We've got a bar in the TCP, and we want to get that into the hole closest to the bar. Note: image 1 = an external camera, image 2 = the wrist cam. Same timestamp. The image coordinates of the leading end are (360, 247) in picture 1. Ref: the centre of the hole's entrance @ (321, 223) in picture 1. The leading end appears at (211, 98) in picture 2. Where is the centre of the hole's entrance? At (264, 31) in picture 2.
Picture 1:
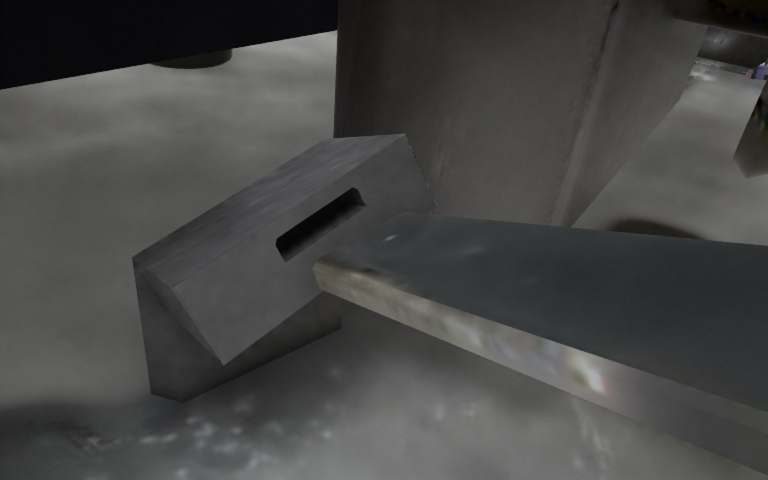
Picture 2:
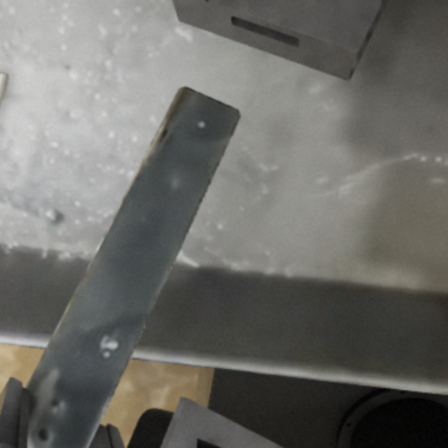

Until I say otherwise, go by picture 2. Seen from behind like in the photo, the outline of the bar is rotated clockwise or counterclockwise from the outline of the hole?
clockwise
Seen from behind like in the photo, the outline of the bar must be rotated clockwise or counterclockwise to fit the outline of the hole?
counterclockwise
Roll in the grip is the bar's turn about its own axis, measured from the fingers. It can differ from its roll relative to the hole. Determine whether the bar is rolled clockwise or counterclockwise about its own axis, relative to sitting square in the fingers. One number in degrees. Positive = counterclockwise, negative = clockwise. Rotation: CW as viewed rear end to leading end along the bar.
24
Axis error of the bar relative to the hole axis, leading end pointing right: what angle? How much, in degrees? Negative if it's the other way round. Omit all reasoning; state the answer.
-1
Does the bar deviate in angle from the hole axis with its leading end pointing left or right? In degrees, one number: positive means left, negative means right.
1
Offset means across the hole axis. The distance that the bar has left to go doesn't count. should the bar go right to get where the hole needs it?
yes
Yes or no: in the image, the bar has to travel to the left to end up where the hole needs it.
No
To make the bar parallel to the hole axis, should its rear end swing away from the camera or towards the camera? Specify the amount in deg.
Away, 1°
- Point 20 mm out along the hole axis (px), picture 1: (363, 231)
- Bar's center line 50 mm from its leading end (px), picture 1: (570, 292)
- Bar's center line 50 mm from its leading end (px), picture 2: (147, 232)
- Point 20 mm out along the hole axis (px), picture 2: (239, 83)
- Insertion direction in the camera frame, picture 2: [0.44, -0.90, 0.05]
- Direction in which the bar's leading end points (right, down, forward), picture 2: [0.43, -0.90, 0.07]
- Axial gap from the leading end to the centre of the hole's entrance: 28.7 mm
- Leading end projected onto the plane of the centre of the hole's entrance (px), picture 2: (248, 23)
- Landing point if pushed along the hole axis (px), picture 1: (298, 232)
